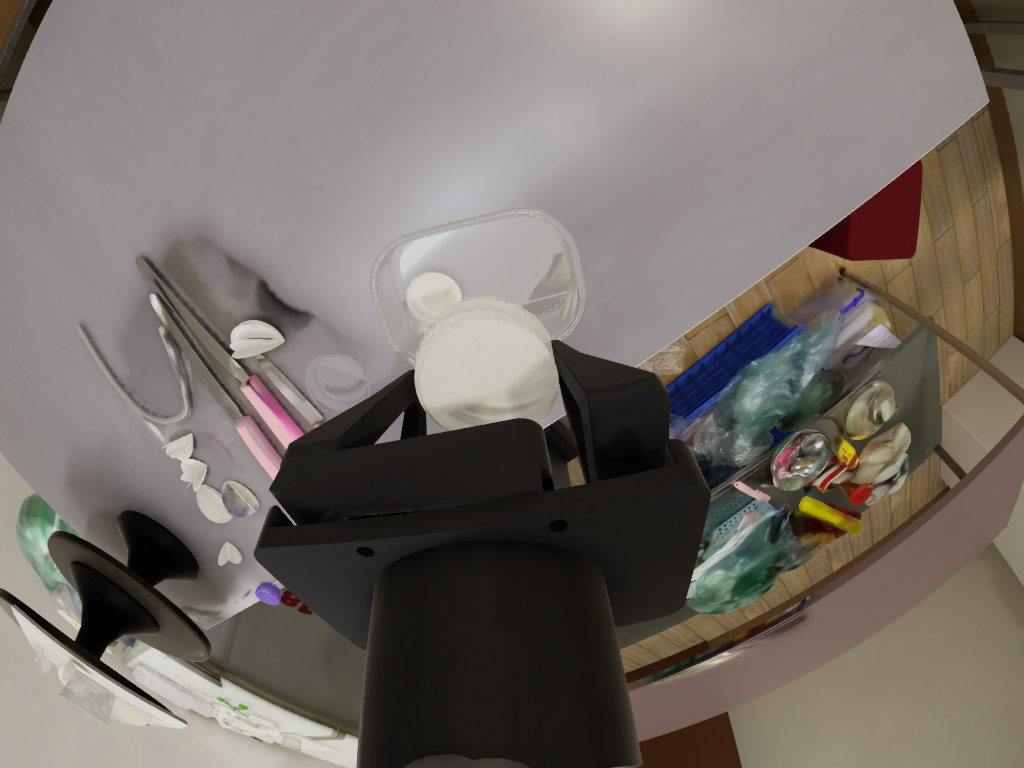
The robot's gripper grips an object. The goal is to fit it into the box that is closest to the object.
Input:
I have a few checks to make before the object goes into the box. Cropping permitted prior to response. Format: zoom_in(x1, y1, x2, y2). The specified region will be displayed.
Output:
zoom_in(260, 140, 630, 510)
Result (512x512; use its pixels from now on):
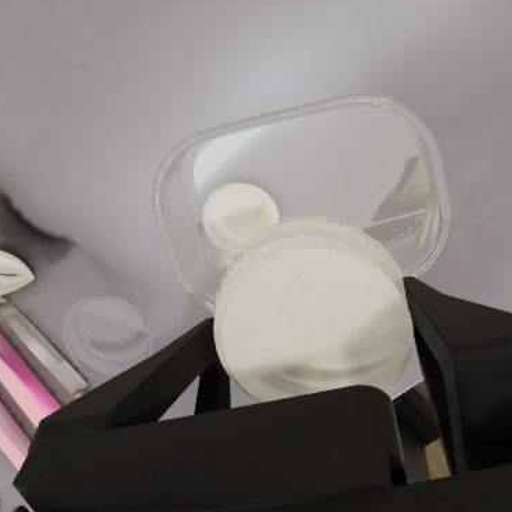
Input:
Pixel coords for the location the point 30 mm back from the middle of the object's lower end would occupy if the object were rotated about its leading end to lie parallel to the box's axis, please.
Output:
[311, 343]
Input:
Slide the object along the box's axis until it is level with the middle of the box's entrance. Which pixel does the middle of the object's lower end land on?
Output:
[322, 194]
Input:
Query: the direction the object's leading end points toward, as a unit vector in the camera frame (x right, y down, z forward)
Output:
[-0.02, -0.46, 0.89]
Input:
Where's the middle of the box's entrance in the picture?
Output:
[300, 215]
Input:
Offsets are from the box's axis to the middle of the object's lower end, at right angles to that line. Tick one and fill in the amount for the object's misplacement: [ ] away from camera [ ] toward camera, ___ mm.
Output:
Toward camera, 12 mm
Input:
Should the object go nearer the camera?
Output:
No
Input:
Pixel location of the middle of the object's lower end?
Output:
[314, 293]
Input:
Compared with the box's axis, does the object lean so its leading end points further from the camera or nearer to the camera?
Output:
Further
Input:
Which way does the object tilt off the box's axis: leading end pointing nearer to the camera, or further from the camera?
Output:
Further
